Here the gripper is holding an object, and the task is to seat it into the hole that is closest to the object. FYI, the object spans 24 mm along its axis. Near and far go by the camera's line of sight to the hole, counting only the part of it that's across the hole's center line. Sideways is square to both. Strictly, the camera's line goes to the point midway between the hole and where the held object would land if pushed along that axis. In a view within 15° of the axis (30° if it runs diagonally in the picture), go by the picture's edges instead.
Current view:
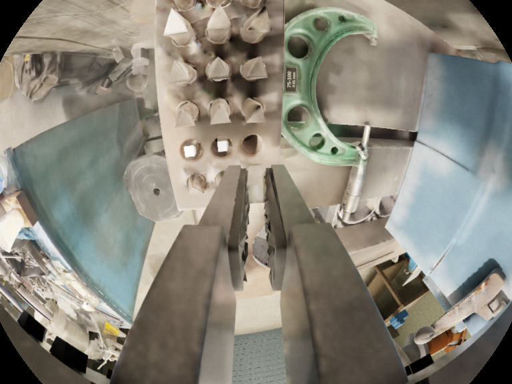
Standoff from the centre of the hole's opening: 29.3 mm
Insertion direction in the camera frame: [-0.19, -0.51, 0.84]
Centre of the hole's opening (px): (252,145)
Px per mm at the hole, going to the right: 1.8
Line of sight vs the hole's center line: 20°

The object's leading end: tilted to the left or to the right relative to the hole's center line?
Right

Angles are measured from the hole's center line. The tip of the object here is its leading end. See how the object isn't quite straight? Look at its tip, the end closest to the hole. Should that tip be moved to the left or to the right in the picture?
Left
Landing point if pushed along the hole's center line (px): (246,148)
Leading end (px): (256,170)

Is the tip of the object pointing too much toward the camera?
No
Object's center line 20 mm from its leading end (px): (256,189)
